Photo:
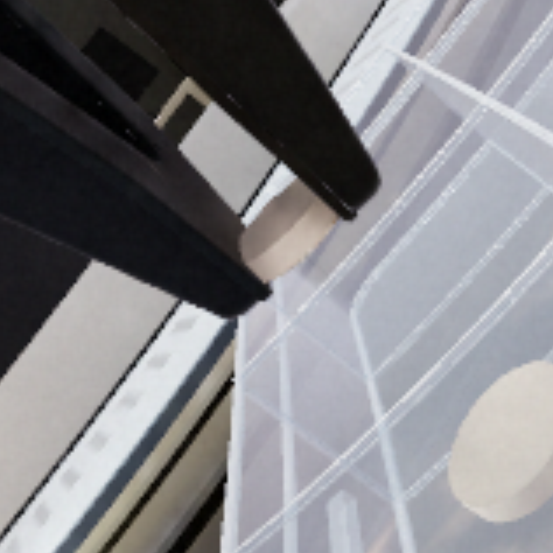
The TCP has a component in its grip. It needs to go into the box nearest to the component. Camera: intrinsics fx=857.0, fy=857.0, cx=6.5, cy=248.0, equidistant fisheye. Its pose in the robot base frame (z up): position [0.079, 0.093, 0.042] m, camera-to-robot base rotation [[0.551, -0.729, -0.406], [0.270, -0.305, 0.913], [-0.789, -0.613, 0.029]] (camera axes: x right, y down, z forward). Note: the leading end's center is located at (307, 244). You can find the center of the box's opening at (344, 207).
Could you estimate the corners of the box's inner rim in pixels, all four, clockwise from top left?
(421, 69), (481, 103), (238, 376), (243, 280)
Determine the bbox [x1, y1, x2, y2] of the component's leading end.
[260, 196, 356, 294]
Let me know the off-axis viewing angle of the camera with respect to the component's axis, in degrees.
74.1
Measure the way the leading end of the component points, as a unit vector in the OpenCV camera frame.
[0.73, 0.68, 0.03]
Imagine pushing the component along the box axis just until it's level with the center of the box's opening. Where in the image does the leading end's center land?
(317, 252)
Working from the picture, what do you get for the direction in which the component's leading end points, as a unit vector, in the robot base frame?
[-0.10, 0.02, -0.99]
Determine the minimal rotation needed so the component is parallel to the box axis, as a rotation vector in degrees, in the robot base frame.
[-1, -6, 0]
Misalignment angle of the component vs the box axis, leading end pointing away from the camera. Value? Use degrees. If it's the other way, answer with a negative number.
1.9
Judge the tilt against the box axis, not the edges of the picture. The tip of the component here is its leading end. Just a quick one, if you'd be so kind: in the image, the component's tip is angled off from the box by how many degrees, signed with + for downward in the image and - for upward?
+5.7°
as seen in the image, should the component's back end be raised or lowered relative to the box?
it should be lowered.
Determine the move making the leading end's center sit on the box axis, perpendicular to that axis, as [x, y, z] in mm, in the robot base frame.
[4.2, 3.5, 0.0]
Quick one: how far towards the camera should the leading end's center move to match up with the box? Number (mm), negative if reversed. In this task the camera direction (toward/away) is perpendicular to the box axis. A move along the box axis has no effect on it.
-3
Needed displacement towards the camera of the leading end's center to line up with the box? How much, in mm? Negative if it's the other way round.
-3
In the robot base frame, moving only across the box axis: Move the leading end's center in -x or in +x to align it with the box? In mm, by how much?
4 mm +x
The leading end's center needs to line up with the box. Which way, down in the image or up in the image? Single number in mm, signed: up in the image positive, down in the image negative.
5
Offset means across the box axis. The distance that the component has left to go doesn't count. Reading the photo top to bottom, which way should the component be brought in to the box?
Toward the top
